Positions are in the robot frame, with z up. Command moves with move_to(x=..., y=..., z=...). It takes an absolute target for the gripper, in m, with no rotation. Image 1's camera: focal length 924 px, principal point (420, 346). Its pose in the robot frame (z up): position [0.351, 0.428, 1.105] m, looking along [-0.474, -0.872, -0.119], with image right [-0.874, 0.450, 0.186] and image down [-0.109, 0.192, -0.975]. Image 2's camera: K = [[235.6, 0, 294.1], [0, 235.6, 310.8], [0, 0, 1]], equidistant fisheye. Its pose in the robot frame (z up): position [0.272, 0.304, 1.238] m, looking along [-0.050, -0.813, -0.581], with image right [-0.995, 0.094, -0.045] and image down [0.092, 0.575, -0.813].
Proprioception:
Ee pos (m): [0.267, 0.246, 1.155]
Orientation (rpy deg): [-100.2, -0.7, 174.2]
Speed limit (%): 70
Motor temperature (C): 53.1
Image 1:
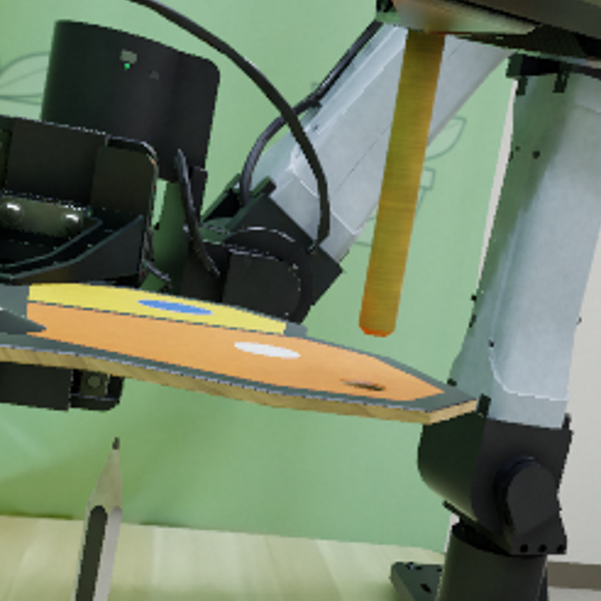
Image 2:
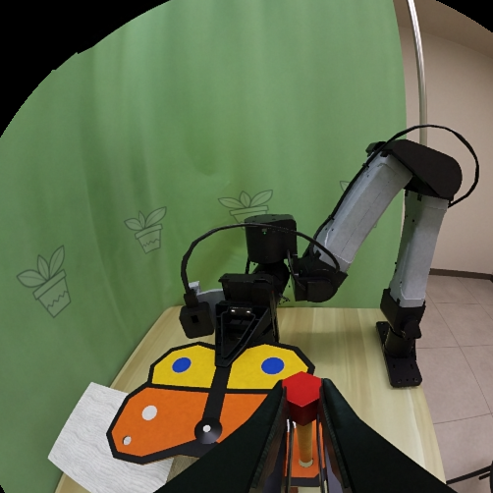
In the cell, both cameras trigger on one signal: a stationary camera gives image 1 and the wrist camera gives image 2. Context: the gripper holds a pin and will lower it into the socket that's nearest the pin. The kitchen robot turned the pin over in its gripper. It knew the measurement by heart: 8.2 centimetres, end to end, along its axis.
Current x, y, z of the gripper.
[0.267, 0.246, 1.155]
